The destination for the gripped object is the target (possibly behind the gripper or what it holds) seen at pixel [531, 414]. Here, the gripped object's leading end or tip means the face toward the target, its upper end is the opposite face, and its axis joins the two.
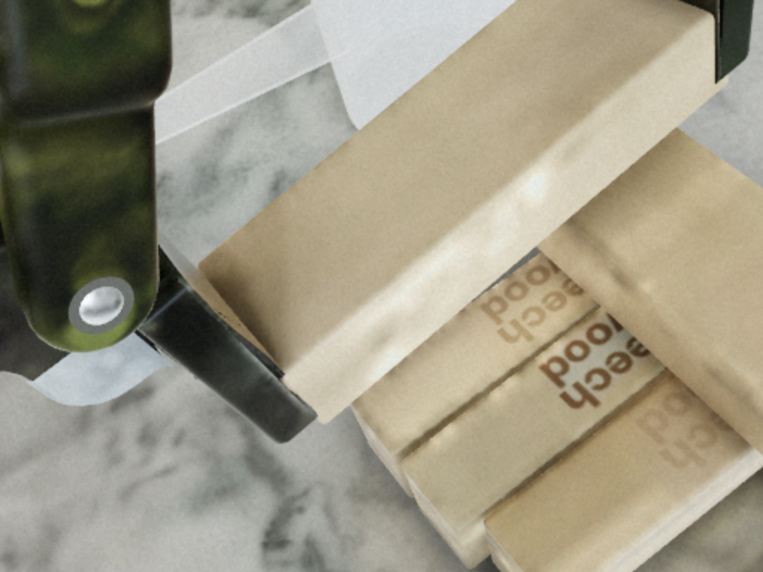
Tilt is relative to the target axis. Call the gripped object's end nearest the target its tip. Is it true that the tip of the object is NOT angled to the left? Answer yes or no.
yes
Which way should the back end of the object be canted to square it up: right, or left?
It should be canted right.
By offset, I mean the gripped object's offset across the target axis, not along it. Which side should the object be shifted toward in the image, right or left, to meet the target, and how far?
Right, 5.6 mm
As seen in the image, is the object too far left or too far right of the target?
Too far left
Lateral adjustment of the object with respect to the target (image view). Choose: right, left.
Right
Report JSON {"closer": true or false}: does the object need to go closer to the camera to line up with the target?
{"closer": true}
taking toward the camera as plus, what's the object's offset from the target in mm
-23.8 mm
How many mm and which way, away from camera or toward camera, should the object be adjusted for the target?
23.8 mm toward the camera.
